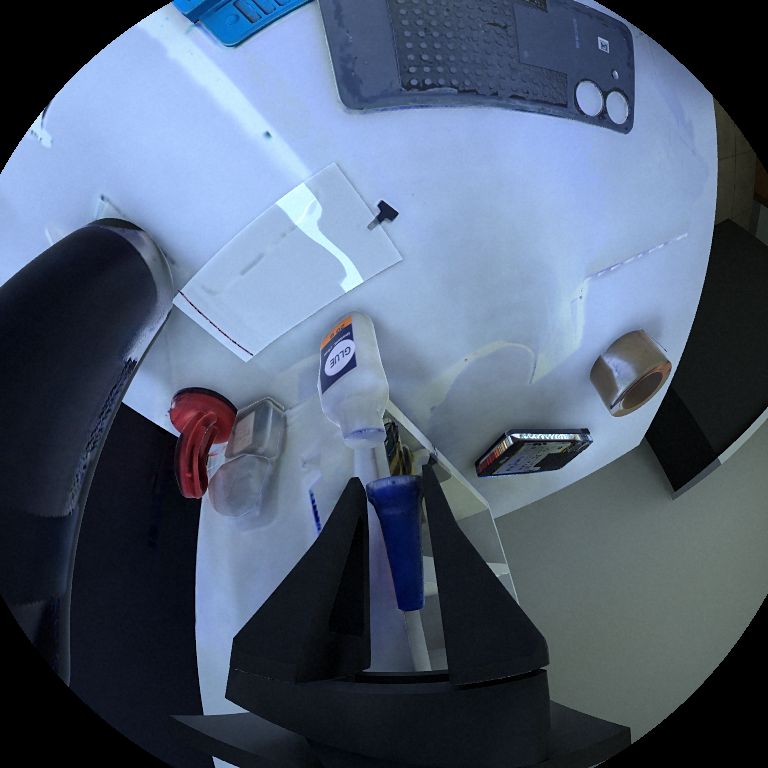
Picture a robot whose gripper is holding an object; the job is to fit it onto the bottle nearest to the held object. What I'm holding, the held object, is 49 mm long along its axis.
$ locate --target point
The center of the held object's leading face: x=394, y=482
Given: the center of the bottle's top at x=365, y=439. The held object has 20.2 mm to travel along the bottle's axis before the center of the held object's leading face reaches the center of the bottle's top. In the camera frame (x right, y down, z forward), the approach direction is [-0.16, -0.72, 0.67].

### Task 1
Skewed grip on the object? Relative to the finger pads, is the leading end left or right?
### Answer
left
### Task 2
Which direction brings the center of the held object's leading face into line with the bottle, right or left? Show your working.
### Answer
Leading end at x=394, y=482, bottle at x=365, y=439
Gap along the axis ≈ 20.2 mm
Pushed straight on, it lands at x=386, y=440
Its miss has a component of 20.5 px right
Scale that way ≈ 2.39 px/mm
Offset = 20.5 / 2.39 = 8.6 mm
So: left
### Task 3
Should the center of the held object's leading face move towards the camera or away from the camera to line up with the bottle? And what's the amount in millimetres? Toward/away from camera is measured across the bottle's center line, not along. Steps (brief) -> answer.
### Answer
Leading end at x=394, y=482, bottle at x=365, y=439
Gap along the axis ≈ 20.2 mm
Pushed straight on, it lands at x=386, y=440
Its miss has a component of 4.0 px away from the camera
Scale that way ≈ 1.26 px/mm
Offset = 4.0 / 1.26 = 3.2 mm
So: 3.2 mm towards
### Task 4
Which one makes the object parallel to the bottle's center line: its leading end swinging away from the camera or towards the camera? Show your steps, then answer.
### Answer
If it were straight, the object would be seen about 67° from end-on
It's seen about 76° from end-on
Its rear end leans 76 - 67 = 9° away from the camera, so its leading end points towards the camera
So: away
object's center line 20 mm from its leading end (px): x=402, y=533
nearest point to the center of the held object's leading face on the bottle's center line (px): x=371, y=483
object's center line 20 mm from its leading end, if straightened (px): x=404, y=531
